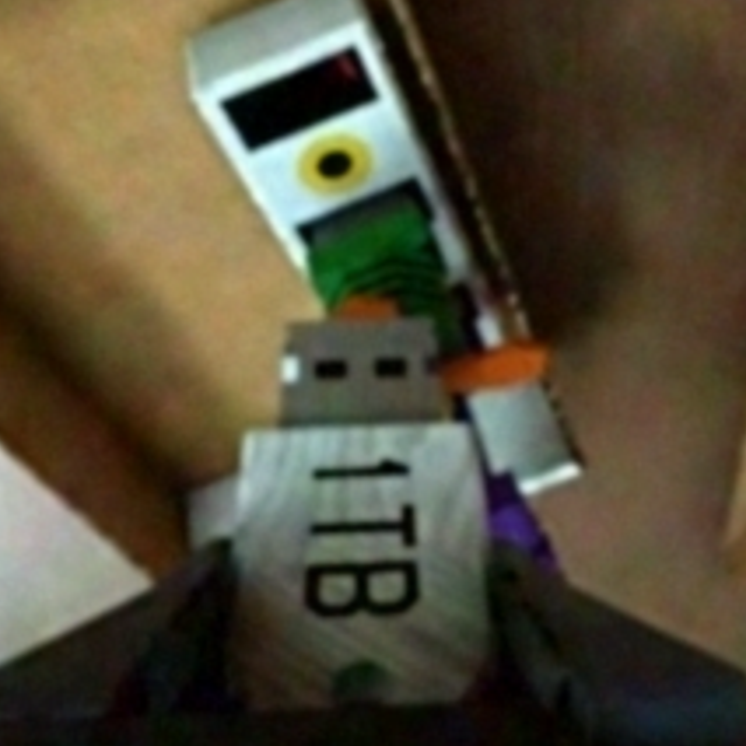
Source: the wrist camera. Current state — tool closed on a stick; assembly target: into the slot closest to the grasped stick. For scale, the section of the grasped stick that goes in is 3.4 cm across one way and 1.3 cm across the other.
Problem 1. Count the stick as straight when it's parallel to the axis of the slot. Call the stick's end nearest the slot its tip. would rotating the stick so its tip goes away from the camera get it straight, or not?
no
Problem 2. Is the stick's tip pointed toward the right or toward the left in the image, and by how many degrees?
Toward the right, 9°
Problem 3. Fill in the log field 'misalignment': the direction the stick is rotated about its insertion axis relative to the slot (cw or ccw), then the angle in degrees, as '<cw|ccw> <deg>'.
cw 20
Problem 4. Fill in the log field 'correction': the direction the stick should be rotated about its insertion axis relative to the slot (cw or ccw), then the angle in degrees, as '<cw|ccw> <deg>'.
ccw 20
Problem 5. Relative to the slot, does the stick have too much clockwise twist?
Yes.
